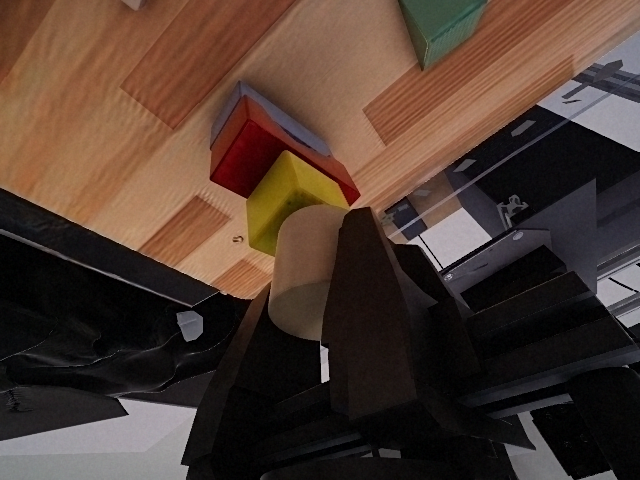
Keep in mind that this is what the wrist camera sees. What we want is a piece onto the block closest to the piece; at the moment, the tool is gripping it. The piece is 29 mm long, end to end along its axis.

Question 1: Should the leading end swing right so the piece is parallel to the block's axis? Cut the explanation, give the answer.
No
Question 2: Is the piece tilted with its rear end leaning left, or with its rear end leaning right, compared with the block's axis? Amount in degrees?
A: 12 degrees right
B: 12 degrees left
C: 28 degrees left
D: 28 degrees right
B
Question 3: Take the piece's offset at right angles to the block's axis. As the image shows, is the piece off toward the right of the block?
Yes
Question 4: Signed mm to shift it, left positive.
5.7 mm
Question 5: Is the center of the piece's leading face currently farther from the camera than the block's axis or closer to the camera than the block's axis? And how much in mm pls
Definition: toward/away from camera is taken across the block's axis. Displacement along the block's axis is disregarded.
Closer, 3.7 mm
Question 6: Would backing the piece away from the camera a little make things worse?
No
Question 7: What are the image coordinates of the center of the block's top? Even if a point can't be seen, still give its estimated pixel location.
(304, 237)
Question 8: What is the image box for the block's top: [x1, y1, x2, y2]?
[247, 190, 359, 273]
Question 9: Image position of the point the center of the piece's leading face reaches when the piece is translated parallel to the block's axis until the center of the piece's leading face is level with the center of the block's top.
(317, 225)
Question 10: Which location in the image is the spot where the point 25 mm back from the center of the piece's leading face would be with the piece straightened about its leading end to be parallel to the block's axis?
(343, 300)
